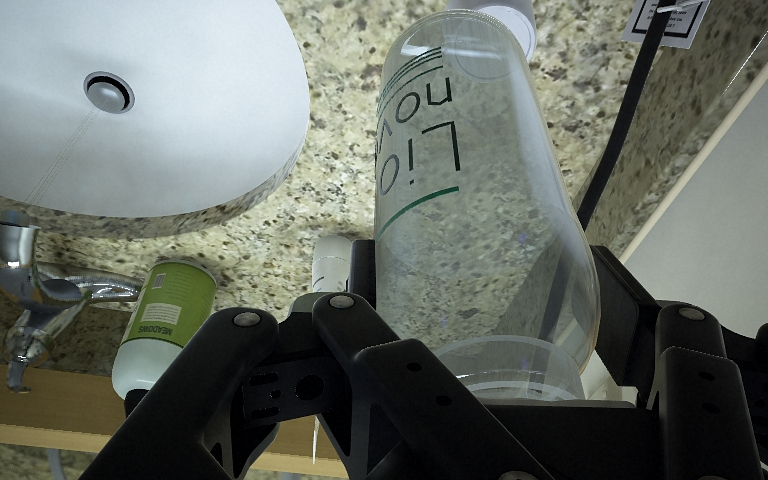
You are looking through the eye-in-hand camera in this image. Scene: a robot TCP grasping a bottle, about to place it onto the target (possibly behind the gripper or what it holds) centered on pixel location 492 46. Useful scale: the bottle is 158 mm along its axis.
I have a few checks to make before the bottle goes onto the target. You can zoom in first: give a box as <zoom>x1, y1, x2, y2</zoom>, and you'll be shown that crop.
<zoom>260, 0, 630, 370</zoom>
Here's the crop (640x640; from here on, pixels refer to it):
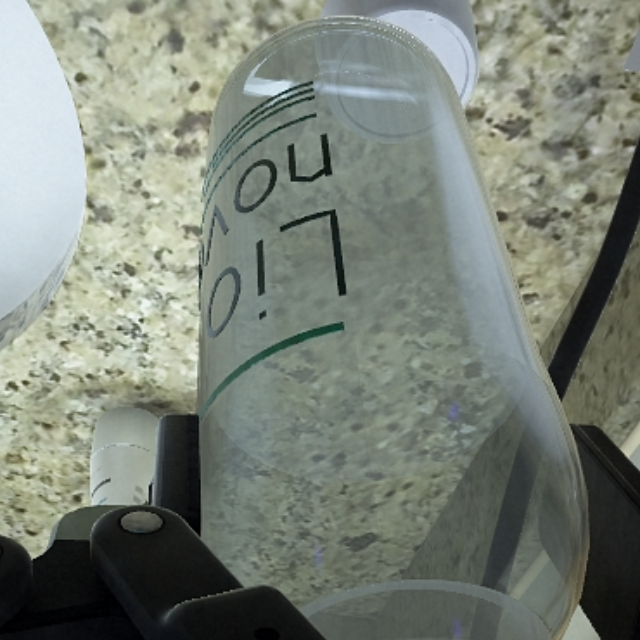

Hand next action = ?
Shift the bottle 17 mm to the right and 6 mm toward the viewer. Then push it straight on.
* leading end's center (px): [332, 127]
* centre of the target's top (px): [402, 80]
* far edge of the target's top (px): [410, 144]
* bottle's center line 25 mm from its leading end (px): [341, 194]
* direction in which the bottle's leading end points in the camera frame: [0.00, -0.74, 0.67]
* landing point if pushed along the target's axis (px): [331, 119]
